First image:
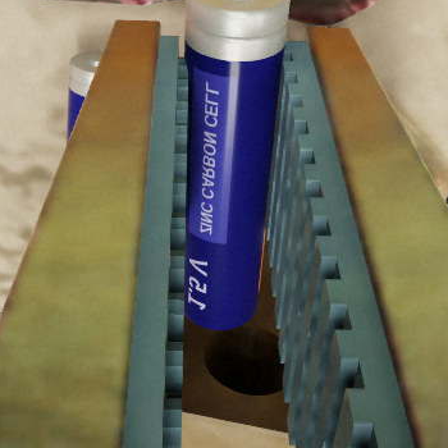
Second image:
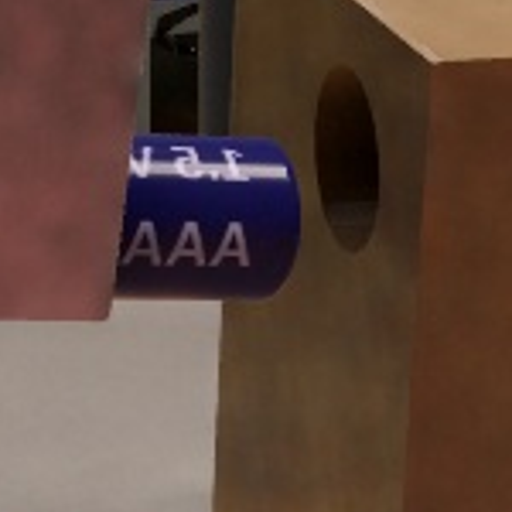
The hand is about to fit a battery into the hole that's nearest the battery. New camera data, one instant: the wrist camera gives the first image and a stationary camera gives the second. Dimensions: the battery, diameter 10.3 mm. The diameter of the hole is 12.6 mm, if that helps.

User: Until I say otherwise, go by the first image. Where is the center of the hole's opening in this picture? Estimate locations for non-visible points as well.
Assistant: [250, 358]
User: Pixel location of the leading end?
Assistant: [218, 302]
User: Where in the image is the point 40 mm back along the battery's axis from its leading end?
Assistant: [236, 23]
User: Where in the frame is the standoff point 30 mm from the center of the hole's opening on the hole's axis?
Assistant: [292, 165]
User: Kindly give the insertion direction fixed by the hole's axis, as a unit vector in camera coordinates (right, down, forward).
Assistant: [-0.14, 0.87, 0.47]
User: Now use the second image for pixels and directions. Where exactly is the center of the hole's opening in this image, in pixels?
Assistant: [345, 158]
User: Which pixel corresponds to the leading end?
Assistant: [271, 219]
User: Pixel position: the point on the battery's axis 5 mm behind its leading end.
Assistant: [198, 217]
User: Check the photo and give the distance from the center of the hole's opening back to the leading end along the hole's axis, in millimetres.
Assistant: 6.9 mm
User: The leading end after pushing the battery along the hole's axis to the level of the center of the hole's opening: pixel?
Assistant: [373, 212]
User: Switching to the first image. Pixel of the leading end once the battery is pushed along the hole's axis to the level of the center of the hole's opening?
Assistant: [211, 342]
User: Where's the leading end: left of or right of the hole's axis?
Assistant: left
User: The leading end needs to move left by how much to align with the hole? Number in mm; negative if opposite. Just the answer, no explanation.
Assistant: -5.5
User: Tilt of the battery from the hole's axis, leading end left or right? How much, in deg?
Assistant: right, 4.5°
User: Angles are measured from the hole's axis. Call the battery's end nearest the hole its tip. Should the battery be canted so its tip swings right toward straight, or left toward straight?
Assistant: Left
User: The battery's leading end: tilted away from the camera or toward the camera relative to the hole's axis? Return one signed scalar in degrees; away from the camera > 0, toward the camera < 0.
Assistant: 6.9
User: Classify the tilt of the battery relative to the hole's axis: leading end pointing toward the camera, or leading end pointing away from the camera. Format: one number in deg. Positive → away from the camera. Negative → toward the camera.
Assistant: 6.9
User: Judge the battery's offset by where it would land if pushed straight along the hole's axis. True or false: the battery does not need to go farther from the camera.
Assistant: True
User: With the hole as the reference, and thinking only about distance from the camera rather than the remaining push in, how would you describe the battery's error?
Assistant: Further from the camera than the target
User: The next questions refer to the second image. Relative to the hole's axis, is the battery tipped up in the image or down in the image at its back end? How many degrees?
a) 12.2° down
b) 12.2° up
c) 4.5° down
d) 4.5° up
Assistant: d
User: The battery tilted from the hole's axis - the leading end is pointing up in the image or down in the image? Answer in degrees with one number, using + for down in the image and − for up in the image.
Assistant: 4.5
